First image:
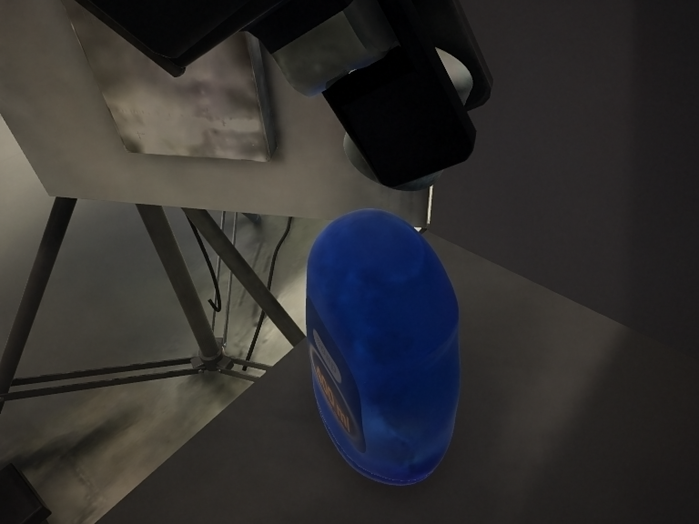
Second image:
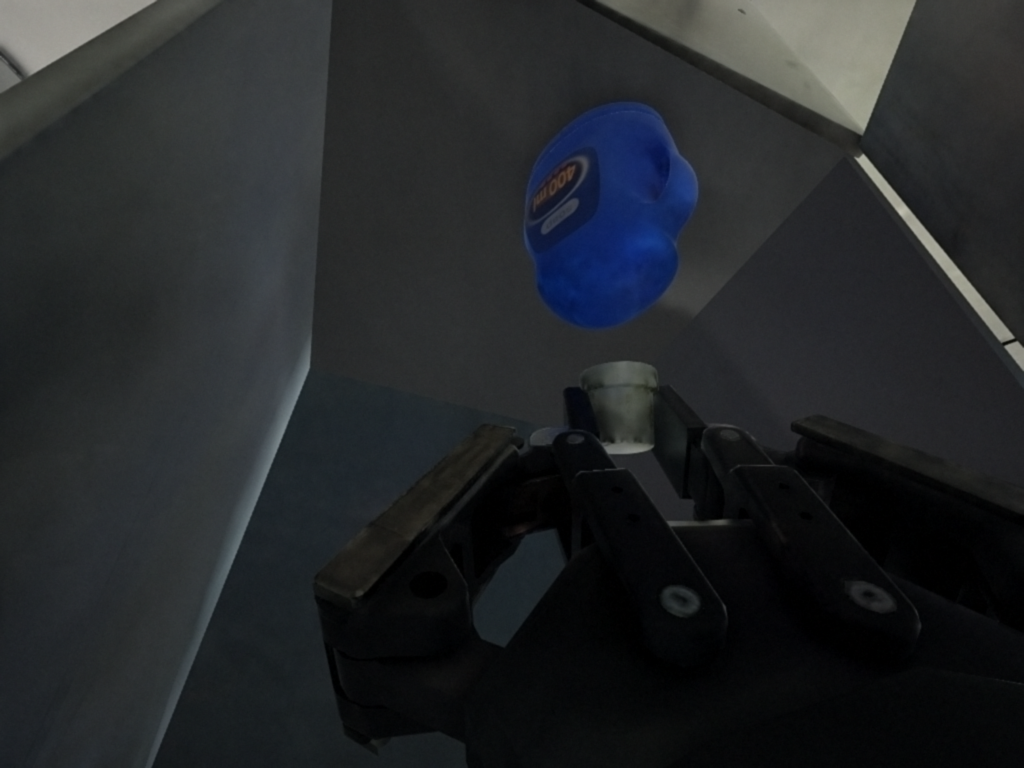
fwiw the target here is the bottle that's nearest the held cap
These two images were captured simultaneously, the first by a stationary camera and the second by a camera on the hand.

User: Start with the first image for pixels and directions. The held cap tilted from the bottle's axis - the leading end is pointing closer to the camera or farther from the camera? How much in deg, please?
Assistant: farther, 3 degrees

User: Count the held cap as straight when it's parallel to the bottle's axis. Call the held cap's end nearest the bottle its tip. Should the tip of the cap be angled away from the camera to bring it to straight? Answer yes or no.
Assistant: no

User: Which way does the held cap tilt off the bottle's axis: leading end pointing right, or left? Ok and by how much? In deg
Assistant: left, 19 degrees

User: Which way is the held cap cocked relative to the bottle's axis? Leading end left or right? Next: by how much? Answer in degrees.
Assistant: left, 19 degrees

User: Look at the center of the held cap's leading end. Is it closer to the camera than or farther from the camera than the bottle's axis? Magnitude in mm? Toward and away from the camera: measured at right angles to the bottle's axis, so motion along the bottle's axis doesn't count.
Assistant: closer, 2.5 mm

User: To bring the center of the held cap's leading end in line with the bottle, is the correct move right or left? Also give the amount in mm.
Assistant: left, 4.7 mm
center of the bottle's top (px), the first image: (374, 230)
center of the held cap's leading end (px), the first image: (392, 156)
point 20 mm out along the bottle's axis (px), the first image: (373, 173)
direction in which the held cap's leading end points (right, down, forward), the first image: [-0.28, 0.62, 0.74]
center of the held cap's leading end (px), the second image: (617, 375)
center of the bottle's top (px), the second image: (615, 307)
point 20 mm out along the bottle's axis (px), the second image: (621, 348)
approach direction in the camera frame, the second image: [0.04, -0.78, 0.62]
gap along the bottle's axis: 27.0 mm
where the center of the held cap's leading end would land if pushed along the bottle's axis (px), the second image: (610, 318)
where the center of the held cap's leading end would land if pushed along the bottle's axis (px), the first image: (391, 236)

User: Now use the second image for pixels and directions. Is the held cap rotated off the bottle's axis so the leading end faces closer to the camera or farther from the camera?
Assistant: closer
